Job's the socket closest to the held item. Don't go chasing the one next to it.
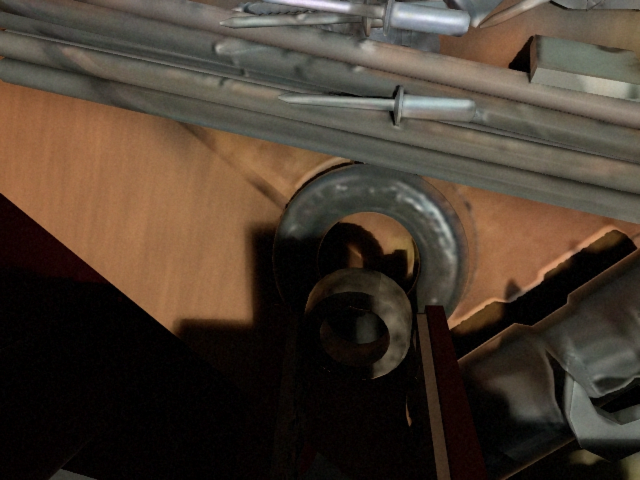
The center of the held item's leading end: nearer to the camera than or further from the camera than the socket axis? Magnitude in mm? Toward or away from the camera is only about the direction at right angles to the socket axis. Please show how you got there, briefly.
Leading end at (358, 315), socket at (366, 266)
Gap along the axis ≈ 20.4 mm
Pushed straight in, it lands at (364, 288)
Its miss has a component of 21.8 px further from the camera
Scale that way ≈ 3.75 px/mm
Offset = 21.8 / 3.75 = 5.8 mm
Final answer: further, 5.8 mm
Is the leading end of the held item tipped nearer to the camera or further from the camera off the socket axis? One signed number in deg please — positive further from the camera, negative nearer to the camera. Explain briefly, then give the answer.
If it were straight, the held item would be seen about 21° from end-on
It's seen about 31° from end-on
Its rear end leans 31 - 21 = 10° further from the camera, so its leading end points nearer to the camera
Final answer: -10
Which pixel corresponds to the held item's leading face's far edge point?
(347, 359)
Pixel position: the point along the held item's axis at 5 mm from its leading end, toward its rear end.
(356, 328)
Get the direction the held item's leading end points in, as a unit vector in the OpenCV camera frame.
[0.17, -0.36, 0.92]
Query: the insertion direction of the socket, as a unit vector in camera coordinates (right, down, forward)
[0.16, -0.18, 0.97]
